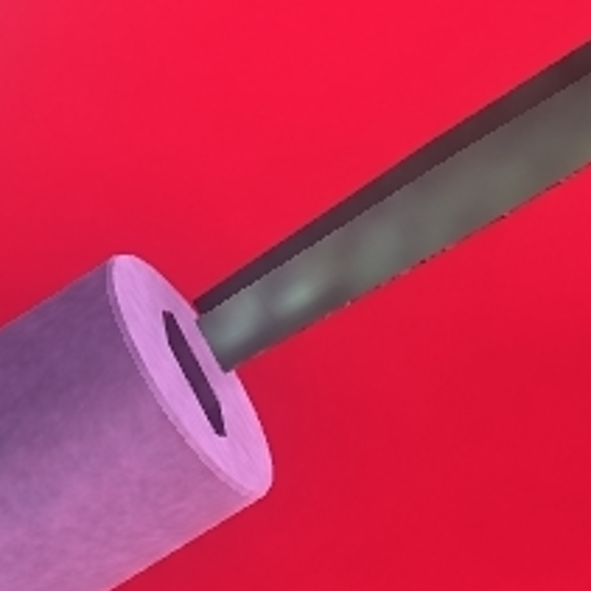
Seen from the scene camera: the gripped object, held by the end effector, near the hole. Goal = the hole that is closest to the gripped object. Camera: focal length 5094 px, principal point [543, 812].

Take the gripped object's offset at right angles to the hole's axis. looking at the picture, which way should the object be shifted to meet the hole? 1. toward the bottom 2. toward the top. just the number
1
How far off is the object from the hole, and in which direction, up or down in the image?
1.8 mm up
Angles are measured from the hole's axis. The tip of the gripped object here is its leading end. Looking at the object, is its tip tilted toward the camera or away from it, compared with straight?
toward
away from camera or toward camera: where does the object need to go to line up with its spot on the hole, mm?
toward camera, 1.6 mm
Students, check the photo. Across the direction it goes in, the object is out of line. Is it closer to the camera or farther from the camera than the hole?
Farther
